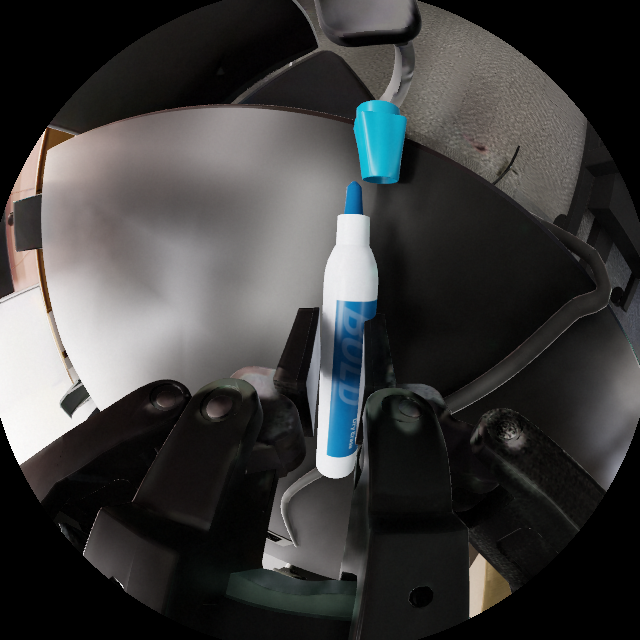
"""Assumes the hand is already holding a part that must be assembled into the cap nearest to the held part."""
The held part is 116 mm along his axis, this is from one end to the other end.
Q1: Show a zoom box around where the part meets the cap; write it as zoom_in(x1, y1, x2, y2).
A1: zoom_in(270, 130, 430, 290)
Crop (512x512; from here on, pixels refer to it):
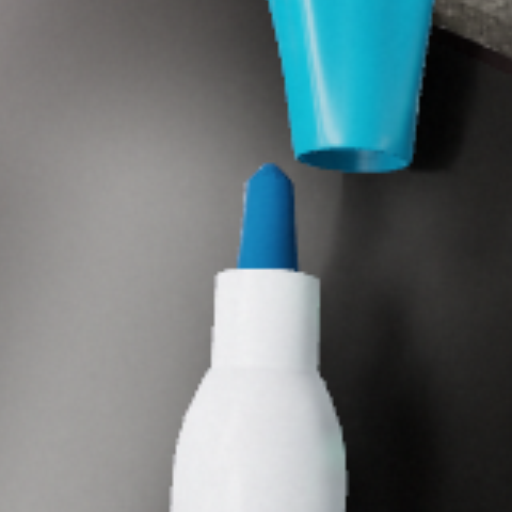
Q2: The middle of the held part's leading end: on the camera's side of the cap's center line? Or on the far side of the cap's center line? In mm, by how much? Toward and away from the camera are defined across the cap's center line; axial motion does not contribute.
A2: camera's side, 5 mm
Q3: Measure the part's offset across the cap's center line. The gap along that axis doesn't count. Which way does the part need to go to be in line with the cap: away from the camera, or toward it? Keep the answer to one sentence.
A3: It needs to go away from the camera.
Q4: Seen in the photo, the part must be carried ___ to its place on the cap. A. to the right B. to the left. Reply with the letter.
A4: A
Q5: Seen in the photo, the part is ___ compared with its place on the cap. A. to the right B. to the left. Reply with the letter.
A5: B
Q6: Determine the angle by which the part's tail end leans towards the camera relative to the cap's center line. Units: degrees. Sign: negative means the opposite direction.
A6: 7
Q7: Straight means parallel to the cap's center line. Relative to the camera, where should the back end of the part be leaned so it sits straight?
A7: Away from the camera
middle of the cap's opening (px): (353, 160)
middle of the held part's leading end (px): (270, 166)
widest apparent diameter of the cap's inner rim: 104 px
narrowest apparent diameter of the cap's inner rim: 22 px
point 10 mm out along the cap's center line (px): (352, 250)
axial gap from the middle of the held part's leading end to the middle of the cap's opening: 2 mm
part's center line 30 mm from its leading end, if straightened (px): (264, 453)
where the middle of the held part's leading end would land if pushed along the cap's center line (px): (270, 147)
